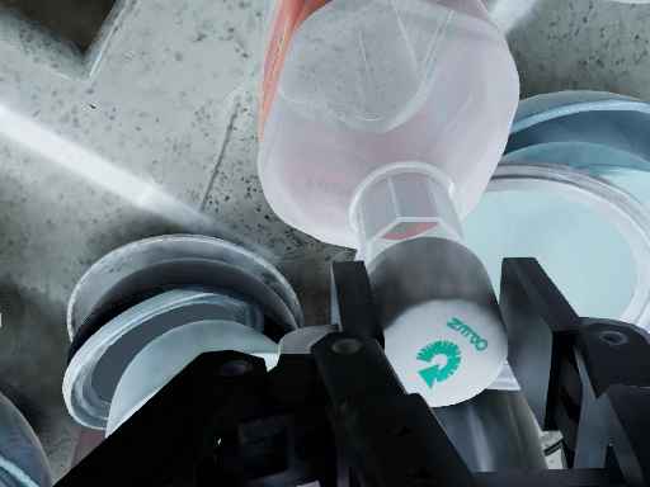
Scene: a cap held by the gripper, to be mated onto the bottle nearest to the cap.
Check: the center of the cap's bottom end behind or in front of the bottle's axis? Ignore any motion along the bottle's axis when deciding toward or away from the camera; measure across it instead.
in front
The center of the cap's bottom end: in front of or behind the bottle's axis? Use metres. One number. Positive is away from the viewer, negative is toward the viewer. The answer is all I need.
-0.0044
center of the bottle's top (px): [414, 257]
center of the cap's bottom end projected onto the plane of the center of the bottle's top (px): [410, 245]
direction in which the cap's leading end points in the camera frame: [-0.04, -0.48, 0.87]
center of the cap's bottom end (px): [422, 296]
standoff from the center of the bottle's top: 0.0204 m
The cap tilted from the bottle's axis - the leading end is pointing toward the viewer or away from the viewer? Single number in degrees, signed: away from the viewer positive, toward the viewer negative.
8
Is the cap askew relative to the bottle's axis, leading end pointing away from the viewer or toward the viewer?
away
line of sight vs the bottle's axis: 39 degrees
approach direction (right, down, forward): [-0.05, -0.60, 0.80]
